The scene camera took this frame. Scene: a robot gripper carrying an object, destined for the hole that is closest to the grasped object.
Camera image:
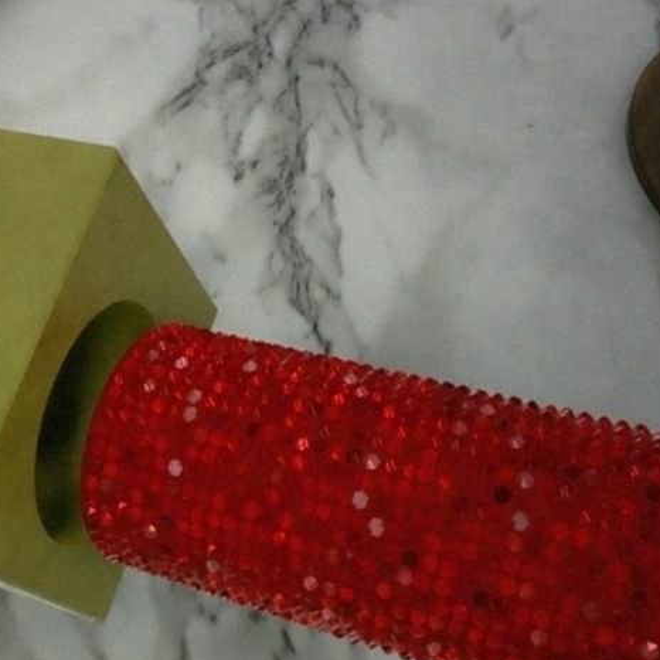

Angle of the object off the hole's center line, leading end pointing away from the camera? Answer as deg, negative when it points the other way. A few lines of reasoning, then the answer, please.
If it were straight, the object would be seen about 66° from end-on
It's seen about 65° from end-on
Its back end leans 66 - 65 = 1° toward the camera, so its leading end points away from the camera
Final answer: 1

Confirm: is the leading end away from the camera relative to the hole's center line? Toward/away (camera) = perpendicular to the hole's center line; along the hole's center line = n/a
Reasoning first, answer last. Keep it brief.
Leading end at (137, 436), hole at (105, 421)
Gap along the axis ≈ 5.4 mm
Pushed straight in, it lands at (108, 428)
Its miss has a component of 5.3 px away from the camera
Scale that way ≈ 2.65 px/mm
Offset = 5.3 / 2.65 = 2.0 mm
Final answer: Yes

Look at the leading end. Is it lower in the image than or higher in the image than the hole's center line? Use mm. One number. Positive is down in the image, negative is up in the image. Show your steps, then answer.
Leading end at (137, 436), hole at (105, 421)
Gap along the axis ≈ 5.4 mm
Pushed straight in, it lands at (108, 428)
Its miss has a component of 5.9 px down in the image
Scale that way ≈ 6.18 px/mm
Offset = 5.9 / 6.18 = 1.0 mm
Final answer: 1.0

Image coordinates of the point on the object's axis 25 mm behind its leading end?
(279, 475)

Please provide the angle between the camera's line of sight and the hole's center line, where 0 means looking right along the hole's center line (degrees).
64

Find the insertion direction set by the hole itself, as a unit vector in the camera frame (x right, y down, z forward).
[-0.92, -0.18, 0.35]

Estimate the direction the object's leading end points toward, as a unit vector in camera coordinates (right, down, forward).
[-0.91, -0.18, 0.37]

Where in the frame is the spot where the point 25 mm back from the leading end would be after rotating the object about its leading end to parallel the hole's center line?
(279, 475)

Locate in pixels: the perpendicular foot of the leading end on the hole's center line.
(134, 429)
